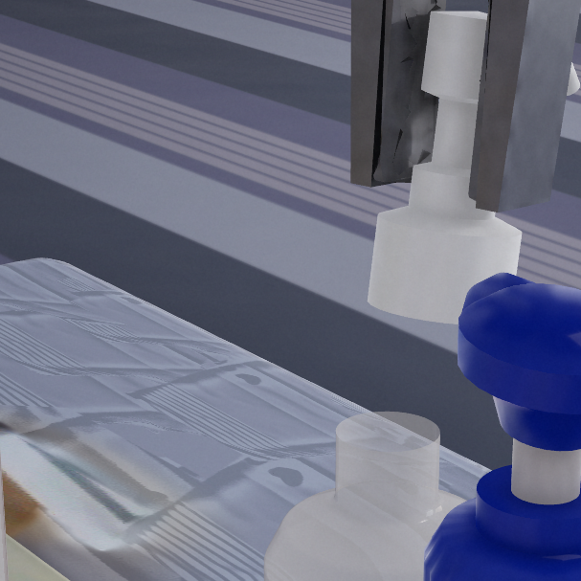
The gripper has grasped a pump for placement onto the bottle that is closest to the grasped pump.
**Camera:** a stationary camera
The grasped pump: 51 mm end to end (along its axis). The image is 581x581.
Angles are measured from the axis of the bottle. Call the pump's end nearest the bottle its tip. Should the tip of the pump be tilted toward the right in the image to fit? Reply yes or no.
yes
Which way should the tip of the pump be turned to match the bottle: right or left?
Right
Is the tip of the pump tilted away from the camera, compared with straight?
No
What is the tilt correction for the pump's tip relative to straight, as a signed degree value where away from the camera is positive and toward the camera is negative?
+10°
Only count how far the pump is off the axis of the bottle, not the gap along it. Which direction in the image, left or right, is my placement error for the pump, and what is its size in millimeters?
Right, 8.5 mm
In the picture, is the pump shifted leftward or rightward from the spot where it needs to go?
It's shifted rightward.
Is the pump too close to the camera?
Yes.
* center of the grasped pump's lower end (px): (438, 311)
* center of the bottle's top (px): (386, 498)
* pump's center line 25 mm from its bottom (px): (461, 168)
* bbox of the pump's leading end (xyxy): [367, 296, 509, 327]
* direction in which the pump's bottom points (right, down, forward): [-0.15, 0.97, 0.20]
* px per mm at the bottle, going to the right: 5.4
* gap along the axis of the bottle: 39.4 mm
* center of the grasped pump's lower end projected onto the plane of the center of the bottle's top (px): (433, 517)
